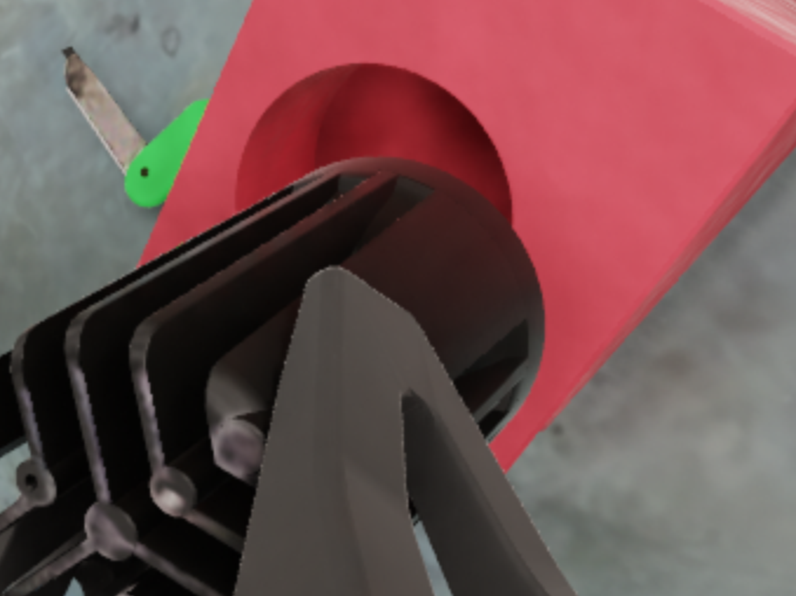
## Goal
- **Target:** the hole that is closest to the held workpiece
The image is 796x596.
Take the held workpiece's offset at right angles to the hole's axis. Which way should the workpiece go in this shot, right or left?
It should go left.
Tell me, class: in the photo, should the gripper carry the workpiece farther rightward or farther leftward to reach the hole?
It should carry it farther leftward.
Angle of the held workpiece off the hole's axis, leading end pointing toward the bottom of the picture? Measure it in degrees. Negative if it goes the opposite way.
1.6
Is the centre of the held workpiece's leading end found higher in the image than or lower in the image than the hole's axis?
Lower
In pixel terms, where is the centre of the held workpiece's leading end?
[383, 317]
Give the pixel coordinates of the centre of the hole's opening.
[365, 216]
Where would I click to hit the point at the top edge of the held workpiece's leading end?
[397, 156]
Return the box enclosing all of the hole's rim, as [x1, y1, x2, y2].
[236, 63, 512, 354]
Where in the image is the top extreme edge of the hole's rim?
[375, 63]
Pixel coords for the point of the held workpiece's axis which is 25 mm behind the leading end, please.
[316, 370]
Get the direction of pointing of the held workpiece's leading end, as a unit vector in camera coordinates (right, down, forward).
[0.50, -0.35, 0.79]
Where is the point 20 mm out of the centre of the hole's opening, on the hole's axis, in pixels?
[319, 245]
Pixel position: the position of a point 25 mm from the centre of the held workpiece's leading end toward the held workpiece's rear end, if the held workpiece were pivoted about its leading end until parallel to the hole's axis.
[315, 374]
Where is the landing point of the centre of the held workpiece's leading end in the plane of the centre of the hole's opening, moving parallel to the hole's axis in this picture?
[447, 262]
